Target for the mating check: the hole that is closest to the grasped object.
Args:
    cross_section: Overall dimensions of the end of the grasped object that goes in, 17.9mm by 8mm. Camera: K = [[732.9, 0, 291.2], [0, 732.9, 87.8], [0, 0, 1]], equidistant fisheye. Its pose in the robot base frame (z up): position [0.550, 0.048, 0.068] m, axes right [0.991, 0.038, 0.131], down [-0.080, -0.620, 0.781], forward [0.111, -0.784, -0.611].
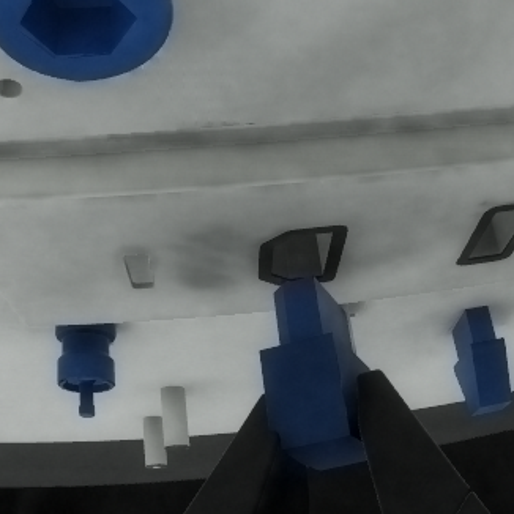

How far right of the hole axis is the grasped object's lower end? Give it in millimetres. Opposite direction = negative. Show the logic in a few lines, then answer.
Leading end at [308, 300], hole at [300, 259]
Gap along the axis ≈ 7.1 mm
Pushed straight in, it lands at [302, 263]
Its miss has a component of 1.8 px right
Scale that way ≈ 5.78 px/mm
Offset = 1.8 / 5.78 = 0.3 mm
Final answer: 0.3

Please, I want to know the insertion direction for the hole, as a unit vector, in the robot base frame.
[0.00, 0.00, -1.00]

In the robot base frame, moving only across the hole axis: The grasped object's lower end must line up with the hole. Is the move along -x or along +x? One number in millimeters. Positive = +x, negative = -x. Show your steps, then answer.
Move right ≈ -0.3 mm, along [0.99, 0.11, 0.00]
Move farther from the camera ≈ -1.7 mm, along [0.11, -0.99, 0.00]
x: -0.3 × 0.99 + -1.7 × 0.11 = -0.5 mm
Final answer: -0.5

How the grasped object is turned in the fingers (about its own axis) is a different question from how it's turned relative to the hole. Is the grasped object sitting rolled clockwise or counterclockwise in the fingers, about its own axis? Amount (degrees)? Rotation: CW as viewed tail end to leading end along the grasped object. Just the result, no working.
7° counterclockwise

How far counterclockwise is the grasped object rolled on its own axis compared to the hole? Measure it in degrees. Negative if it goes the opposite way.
22

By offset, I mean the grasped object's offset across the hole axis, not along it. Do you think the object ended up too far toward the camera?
No

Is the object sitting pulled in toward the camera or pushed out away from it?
Pushed out away from the camera, 1.7 mm.

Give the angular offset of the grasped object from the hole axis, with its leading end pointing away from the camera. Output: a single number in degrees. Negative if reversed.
3

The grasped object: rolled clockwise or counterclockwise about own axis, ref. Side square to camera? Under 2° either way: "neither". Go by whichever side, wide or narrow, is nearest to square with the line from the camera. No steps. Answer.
counterclockwise
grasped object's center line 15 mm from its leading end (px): [321, 382]
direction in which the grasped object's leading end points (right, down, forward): [-0.13, -0.75, 0.65]
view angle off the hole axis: 66°
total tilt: 3°
